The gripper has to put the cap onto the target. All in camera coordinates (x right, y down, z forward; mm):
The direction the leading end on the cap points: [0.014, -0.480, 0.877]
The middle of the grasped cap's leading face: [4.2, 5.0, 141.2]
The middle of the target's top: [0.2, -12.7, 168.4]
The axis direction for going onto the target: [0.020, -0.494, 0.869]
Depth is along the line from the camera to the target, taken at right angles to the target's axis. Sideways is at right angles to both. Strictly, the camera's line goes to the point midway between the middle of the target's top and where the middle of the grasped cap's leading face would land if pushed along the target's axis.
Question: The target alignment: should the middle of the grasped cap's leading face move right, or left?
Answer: left
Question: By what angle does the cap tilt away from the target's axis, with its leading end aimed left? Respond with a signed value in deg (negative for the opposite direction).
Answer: 0
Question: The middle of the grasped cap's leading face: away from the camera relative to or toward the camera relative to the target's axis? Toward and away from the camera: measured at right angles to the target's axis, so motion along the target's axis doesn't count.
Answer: away
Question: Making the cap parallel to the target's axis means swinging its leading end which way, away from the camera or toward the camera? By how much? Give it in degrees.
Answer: toward, 1°
